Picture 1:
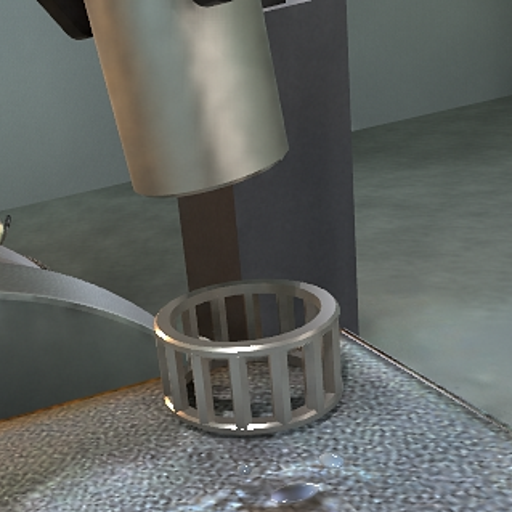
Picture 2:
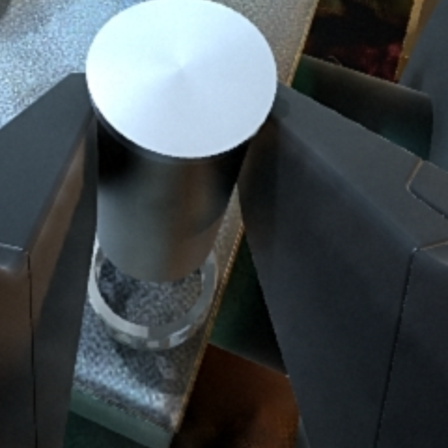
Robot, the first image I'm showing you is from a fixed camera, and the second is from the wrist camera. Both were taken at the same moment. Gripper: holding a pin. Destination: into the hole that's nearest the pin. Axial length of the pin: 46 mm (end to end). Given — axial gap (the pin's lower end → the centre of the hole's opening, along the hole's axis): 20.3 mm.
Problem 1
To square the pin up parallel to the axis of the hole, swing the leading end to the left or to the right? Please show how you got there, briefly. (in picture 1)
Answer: Leading end at (209, 171)
20 mm back along its center line: (173, 13)
If it were straight, that would be at (192, 8)
The difference has a component of 18.9 px to the left
At about 8.62 px/mm, that's 18.9 / 8.62 = 2.2 mm
Its tail end leans asin(2.2 / 20) = 6° that way, so its leading end points to the right
Final answer: Left
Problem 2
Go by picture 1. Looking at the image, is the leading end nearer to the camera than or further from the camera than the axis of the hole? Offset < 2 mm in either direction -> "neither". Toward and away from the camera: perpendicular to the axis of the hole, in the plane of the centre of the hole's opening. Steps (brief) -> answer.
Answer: Picture 1: leading end at (209, 171), hole at (242, 310)
Picture 2: leading end at (155, 222), hole at (149, 267)
Let g be the gap along the axis, d the offset away from picture 1's camera, and s the offset to the right in picture 1
s ≈ -2.5 mm
In picture 1 it looks 18.4 mm out along the axis: 0.92 g + 0.38 d = 18.4
In picture 2 it looks 6.9 mm out along the axis: 0.23 g - 0.7 d - 0.68 s = 6.9
Solving: g = 20.3 mm, d = -0.8 mm
Final answer: neither
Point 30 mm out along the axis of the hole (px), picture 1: (221, 91)
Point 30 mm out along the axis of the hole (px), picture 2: (148, 218)
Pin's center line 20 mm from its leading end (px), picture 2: (164, 167)
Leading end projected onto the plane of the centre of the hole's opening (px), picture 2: (155, 254)
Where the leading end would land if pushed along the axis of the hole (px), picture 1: (224, 314)
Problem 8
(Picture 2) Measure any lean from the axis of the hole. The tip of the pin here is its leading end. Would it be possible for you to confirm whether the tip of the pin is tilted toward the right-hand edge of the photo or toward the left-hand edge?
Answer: It is tilted toward the left-hand edge.
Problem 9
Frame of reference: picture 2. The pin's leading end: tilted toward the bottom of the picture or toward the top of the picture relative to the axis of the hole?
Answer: Down
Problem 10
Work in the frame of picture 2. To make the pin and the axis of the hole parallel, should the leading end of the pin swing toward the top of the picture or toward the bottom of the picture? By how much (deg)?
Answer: 5° up
